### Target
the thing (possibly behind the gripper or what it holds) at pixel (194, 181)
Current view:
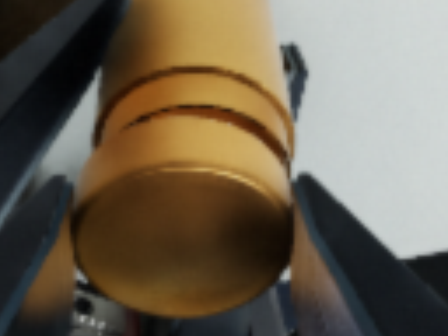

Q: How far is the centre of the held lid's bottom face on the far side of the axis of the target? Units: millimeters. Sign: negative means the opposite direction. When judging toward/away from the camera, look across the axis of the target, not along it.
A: 1.5
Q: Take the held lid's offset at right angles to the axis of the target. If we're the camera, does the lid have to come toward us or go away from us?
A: toward us
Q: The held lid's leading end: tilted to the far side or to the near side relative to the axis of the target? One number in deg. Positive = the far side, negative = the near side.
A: 2
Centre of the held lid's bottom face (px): (182, 201)
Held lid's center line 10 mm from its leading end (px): (182, 248)
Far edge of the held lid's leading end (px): (183, 274)
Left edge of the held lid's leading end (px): (75, 203)
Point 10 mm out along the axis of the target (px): (195, 227)
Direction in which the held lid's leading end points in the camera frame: [0.06, -0.65, 0.75]
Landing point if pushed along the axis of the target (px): (182, 188)
